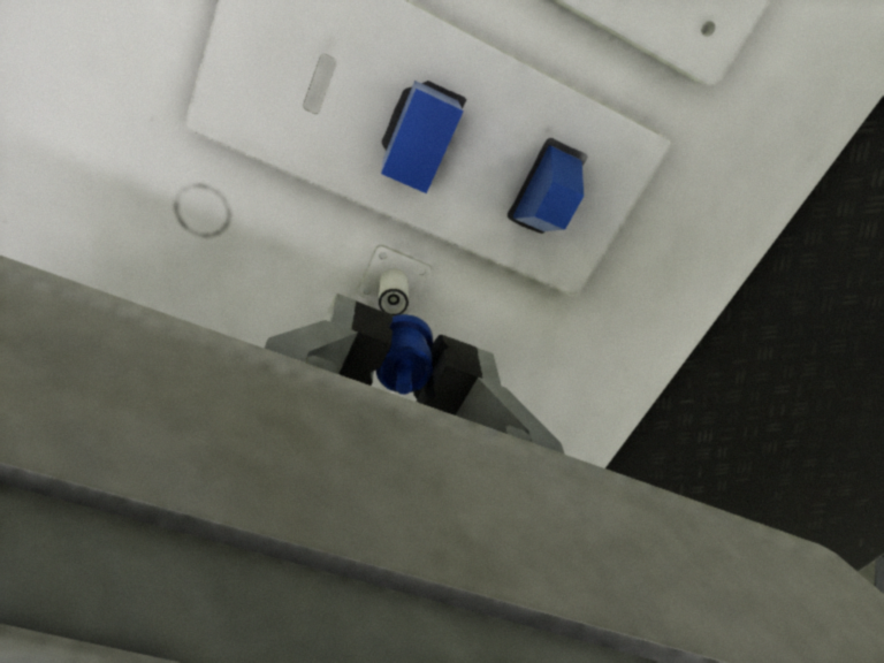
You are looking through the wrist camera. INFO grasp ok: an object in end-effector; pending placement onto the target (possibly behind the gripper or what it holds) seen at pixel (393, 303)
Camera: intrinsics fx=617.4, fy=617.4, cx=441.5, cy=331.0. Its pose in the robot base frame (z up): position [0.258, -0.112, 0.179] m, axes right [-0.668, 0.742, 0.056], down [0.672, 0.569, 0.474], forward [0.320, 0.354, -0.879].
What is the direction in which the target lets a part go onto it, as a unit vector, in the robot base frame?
[0.00, 0.00, -1.00]
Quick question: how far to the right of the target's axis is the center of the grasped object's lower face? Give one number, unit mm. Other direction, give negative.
3
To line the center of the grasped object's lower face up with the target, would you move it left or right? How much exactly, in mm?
3 mm left
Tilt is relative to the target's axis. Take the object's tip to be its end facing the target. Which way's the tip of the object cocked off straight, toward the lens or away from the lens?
Toward
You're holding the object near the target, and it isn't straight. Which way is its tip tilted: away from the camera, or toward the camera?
toward
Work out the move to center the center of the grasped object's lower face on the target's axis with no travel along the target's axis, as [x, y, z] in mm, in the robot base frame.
[0.3, -3.8, 0.0]
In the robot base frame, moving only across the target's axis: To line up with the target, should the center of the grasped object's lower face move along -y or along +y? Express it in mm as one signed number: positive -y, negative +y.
4
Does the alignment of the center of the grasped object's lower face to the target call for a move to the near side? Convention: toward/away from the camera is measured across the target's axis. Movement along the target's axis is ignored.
yes
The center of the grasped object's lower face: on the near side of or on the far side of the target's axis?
far side
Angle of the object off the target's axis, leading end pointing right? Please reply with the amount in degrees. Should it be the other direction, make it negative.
1
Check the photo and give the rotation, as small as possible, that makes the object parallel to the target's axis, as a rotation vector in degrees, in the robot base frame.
[1, -2, 0]
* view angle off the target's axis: 26°
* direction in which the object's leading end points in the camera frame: [-0.04, -0.51, 0.86]
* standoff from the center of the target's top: 16 mm
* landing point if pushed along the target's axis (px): (404, 310)
